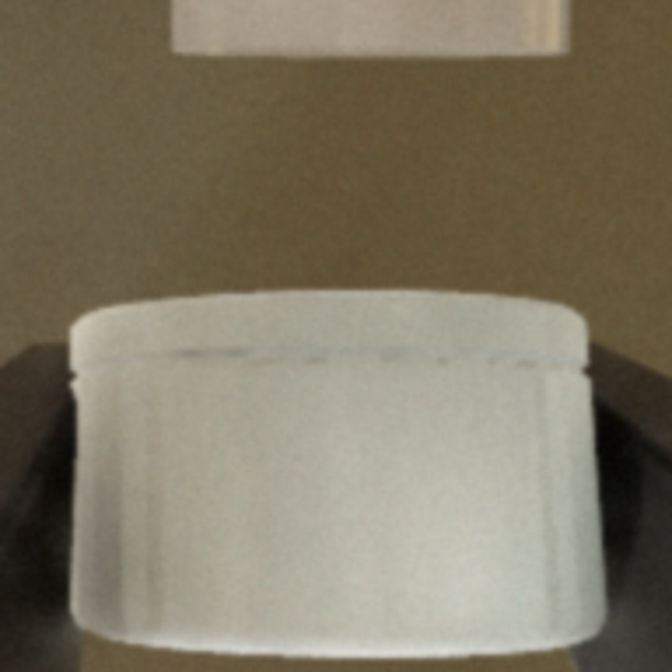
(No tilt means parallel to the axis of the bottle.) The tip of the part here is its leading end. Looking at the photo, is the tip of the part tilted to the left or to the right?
To the left.

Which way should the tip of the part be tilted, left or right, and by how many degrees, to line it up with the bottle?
Right, 3 degrees

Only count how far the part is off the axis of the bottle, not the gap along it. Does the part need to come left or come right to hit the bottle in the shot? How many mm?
Right, 2.6 mm

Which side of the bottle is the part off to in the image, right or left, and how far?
Left, 2.6 mm

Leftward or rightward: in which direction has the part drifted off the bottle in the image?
Leftward

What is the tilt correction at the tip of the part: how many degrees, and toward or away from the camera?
14° toward the camera

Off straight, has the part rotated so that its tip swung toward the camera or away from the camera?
Away from the camera

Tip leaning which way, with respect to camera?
Away from the camera.
